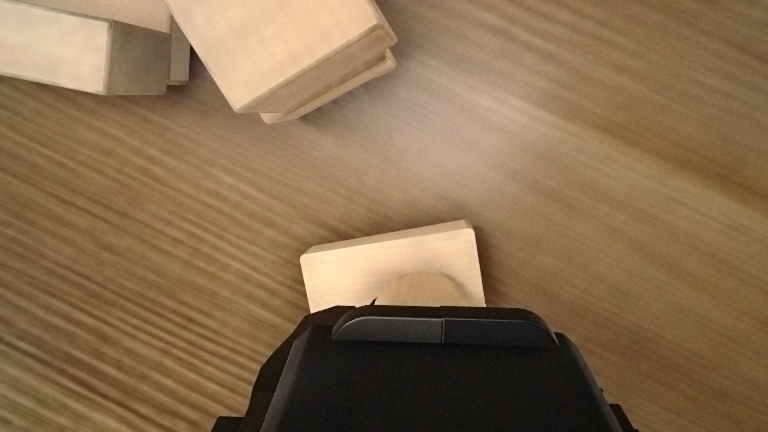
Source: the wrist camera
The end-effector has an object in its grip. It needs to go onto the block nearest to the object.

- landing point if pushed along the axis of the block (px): [421, 312]
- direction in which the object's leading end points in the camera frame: [0.04, -0.18, 0.98]

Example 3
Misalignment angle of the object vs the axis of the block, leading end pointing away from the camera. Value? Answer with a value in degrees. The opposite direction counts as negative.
0
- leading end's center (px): [421, 318]
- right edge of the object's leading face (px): [469, 324]

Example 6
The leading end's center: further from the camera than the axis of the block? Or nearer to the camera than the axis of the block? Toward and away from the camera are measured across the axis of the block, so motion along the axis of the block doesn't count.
nearer

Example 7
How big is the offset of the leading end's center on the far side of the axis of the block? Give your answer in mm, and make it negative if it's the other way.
-3.6
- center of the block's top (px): [399, 322]
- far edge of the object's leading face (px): [414, 363]

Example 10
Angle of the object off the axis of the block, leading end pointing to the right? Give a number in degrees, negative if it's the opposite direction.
-2
